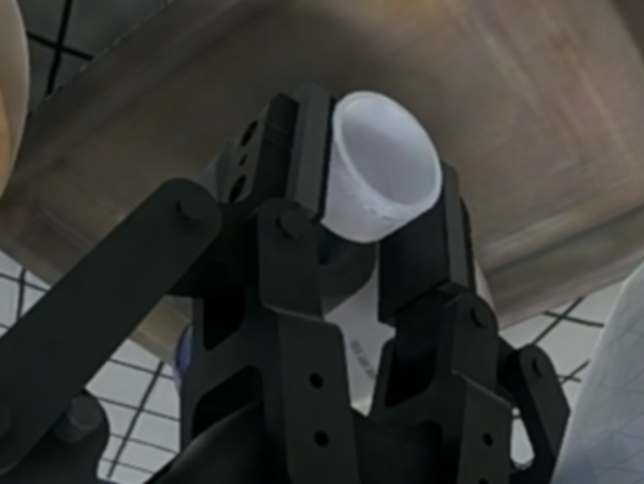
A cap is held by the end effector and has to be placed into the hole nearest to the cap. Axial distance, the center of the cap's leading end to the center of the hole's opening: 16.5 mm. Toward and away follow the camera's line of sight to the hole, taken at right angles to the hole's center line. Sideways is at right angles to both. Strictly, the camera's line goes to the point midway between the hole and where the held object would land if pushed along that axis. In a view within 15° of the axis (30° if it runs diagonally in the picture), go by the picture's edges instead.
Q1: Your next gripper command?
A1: Tilt the cap's rear end 4 deg up in the image and 6 deg away from the camera, pivoting on its leading end. Move the cap 2.8 mm up in the image and 2.0 mm away from the camera. Then push it straight in.
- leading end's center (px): (345, 184)
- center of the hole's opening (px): (301, 209)
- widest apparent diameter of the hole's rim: 126 px
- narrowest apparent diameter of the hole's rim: 80 px
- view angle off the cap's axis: 48 deg
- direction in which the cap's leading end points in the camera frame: [-0.60, 0.49, 0.63]
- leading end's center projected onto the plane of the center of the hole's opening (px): (305, 221)
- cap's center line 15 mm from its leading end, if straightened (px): (385, 147)
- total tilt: 8 deg
